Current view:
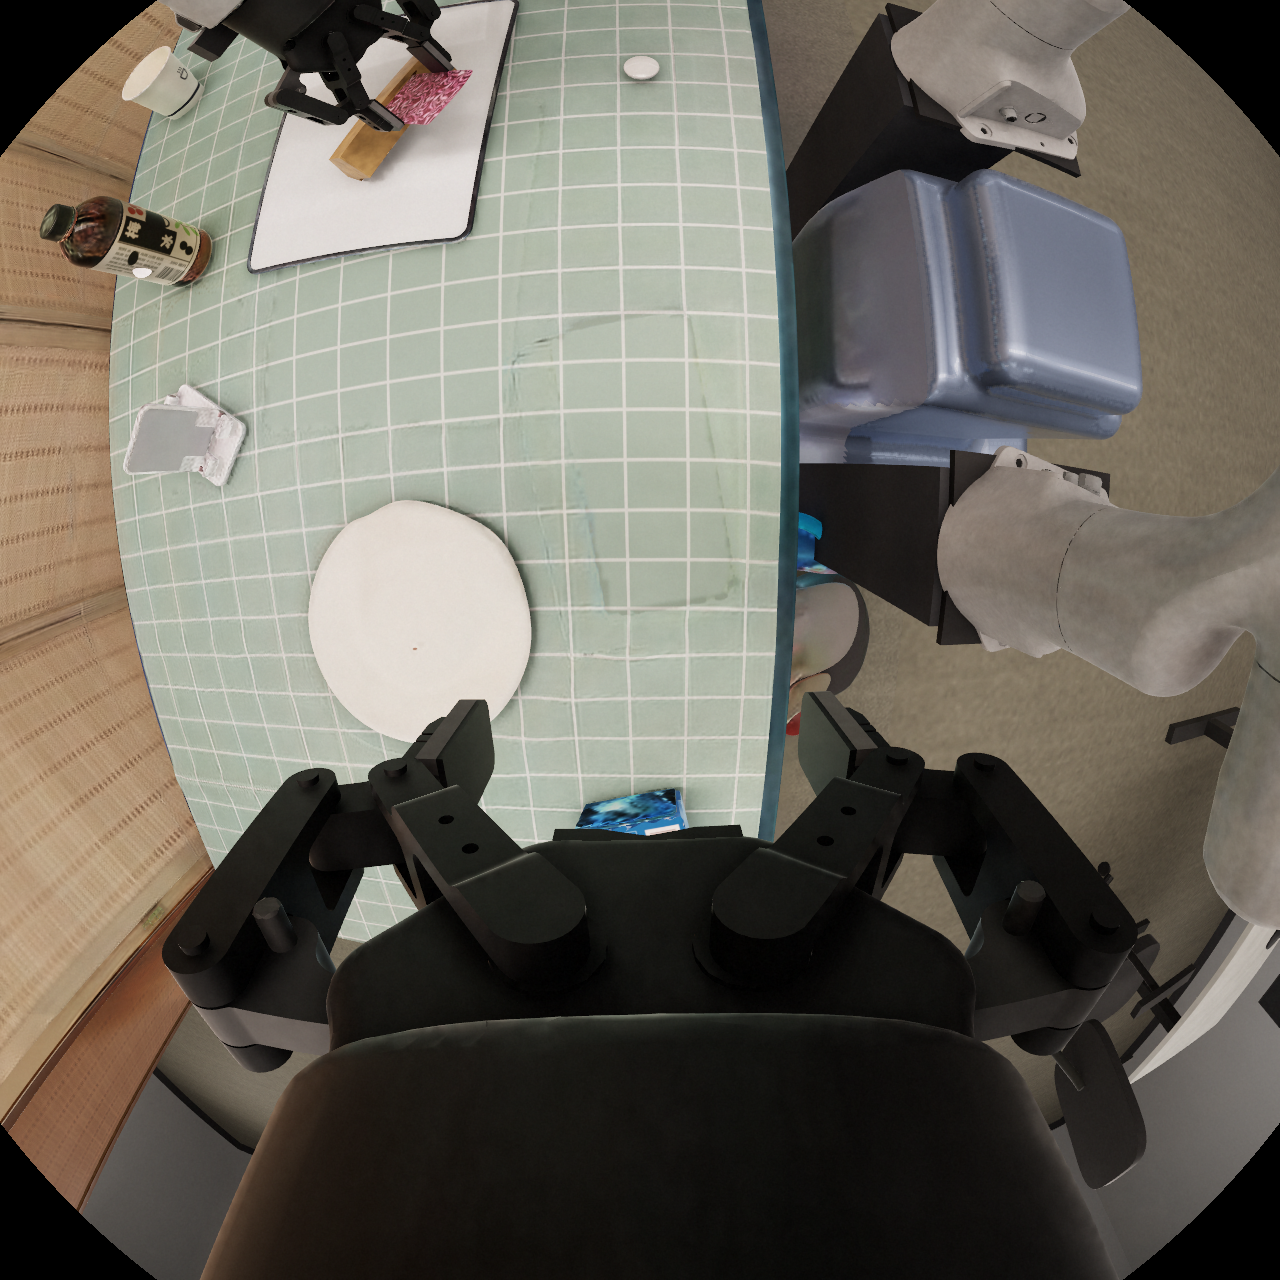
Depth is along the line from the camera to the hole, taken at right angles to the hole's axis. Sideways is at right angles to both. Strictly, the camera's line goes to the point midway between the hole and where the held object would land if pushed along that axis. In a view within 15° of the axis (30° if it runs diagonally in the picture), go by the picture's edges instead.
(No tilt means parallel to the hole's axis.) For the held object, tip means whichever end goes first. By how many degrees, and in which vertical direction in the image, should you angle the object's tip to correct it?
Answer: 7° down
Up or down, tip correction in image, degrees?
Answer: Down 7°
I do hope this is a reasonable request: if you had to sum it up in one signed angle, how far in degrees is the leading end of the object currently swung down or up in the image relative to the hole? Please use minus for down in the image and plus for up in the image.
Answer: +7°
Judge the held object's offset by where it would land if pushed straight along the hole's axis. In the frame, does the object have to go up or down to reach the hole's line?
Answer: It has to go up in the frame.
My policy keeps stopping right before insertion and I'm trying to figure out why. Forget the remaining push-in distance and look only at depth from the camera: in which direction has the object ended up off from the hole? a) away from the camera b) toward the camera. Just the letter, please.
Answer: b
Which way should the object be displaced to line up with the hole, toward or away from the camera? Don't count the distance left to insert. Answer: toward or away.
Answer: away
